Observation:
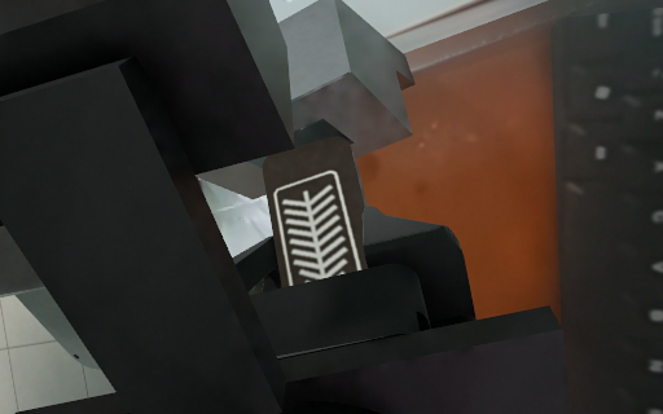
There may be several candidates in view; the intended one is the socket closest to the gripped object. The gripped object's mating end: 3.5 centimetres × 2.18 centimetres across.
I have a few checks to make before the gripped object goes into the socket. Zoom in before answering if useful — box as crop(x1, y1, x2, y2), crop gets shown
crop(180, 50, 440, 310)
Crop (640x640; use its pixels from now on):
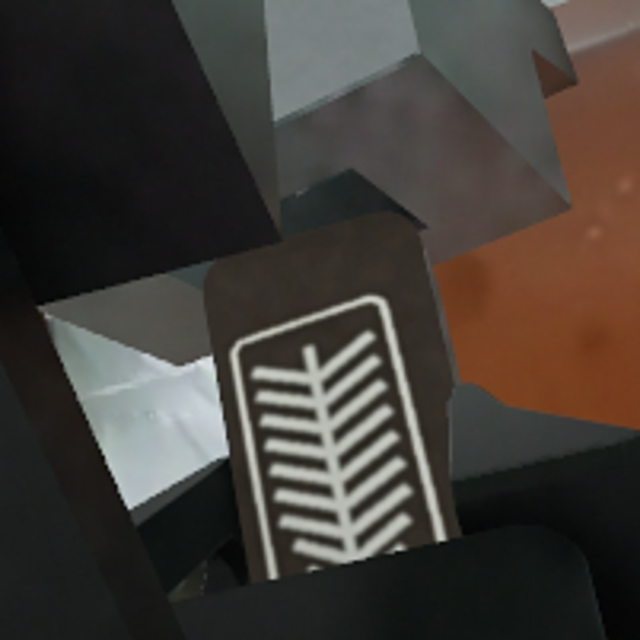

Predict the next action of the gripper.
Swing the gripped object's rear end 2° left and 5° toward the camera, pivoting on its leading end. Turn it 18° counterclockwise, as seen from its rear end. Shift the gripped object 4.3 mm left. Then push it straight in.

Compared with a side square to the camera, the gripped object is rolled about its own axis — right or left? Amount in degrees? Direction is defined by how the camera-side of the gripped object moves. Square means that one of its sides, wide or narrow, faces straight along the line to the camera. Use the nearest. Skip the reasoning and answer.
Left, 8°

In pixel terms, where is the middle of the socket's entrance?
(288, 244)

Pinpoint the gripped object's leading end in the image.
(317, 255)

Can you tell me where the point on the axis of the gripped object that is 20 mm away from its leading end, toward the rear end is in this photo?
(343, 370)

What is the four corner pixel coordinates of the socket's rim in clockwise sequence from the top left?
(143, 261), (351, 167), (429, 227), (236, 308)

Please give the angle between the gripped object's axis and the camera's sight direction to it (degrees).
68°

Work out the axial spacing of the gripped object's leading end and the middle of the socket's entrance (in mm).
2.9 mm

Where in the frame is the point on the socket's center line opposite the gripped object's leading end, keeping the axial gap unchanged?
(291, 259)

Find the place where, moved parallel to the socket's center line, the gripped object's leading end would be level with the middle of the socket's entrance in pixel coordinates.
(314, 239)

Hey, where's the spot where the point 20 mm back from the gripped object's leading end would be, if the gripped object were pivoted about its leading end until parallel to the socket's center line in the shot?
(337, 367)
